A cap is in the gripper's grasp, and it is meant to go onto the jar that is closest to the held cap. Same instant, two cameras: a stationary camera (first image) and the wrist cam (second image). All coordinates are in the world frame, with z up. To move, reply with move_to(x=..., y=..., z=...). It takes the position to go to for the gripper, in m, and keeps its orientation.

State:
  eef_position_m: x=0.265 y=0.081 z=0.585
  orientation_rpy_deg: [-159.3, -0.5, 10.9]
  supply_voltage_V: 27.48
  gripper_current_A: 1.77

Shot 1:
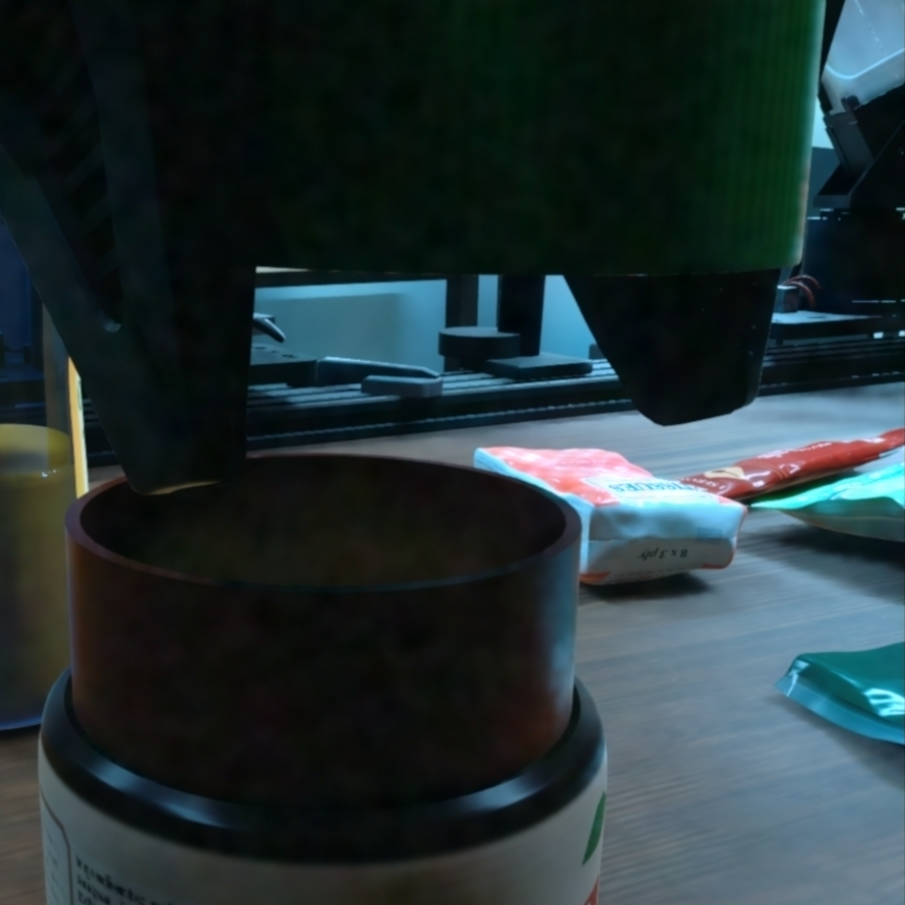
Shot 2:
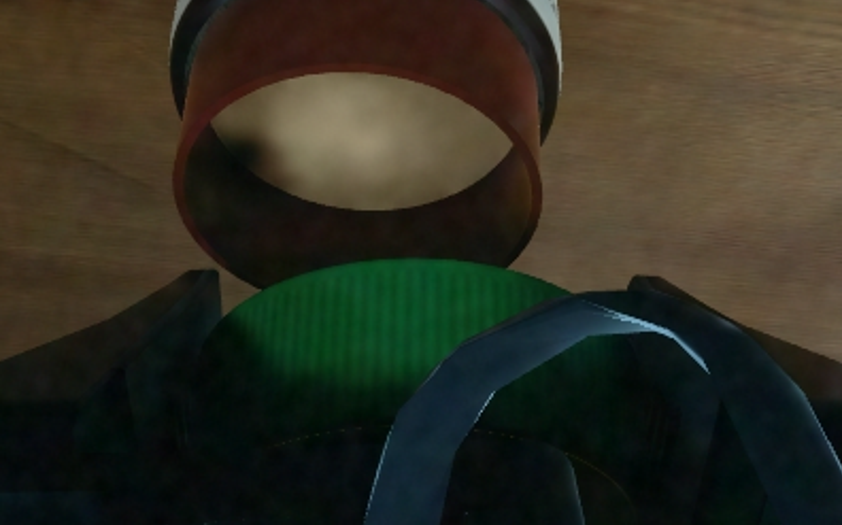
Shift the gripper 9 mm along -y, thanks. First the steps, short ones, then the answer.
Now at x=0.265 y=0.081 z=0.585
Move by x=0.000 y=-0.009 z=0.000
x: 0.265 + 0.000 = 0.265
y: 0.081 - 0.009 = 0.072
z: 0.585 + 0.000 = 0.585
Answer: move_to(x=0.265, y=0.072, z=0.585)
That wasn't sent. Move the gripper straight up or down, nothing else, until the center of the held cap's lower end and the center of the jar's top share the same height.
move_to(x=0.265, y=0.081, z=0.556)
